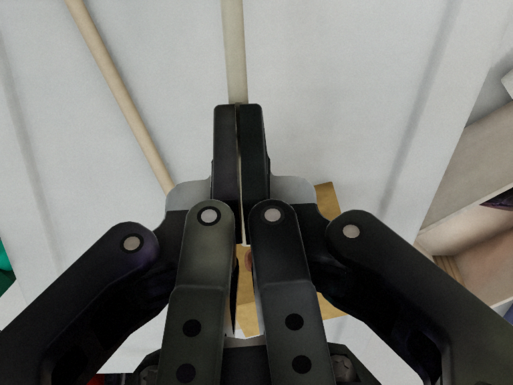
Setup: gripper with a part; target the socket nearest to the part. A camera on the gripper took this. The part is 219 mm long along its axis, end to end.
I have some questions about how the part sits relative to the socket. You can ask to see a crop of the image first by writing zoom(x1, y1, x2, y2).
zoom(230, 200, 330, 300)
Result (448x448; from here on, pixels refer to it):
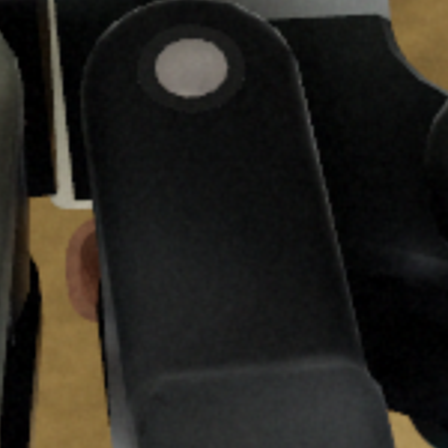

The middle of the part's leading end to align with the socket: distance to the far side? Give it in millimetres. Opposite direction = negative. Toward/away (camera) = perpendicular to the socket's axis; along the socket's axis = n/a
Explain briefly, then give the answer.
Leading end at (83, 182), socket at (133, 262)
Gap along the axis ≈ 22.3 mm
Pushed straight in, it lands at (140, 329)
Its miss has a component of 65.0 px to the near side
Scale that way ≈ 8.6 px/mm
Offset = 65.0 / 8.6 = 7.6 mm
So: 7.6

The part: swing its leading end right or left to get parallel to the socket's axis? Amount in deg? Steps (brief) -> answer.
Leading end at (83, 182)
10 mm back along its center line: (77, 106)
If it were straight, that would be at (54, 110)
The difference has a component of 23.1 px right
At about 12.09 px/mm, that's 23.1 / 12.09 = 1.9 mm
Its rear end leans asin(1.9 / 10) = 11° that way, so its leading end points left
So: Right, 11°
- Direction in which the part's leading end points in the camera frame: [0.03, 0.70, 0.72]
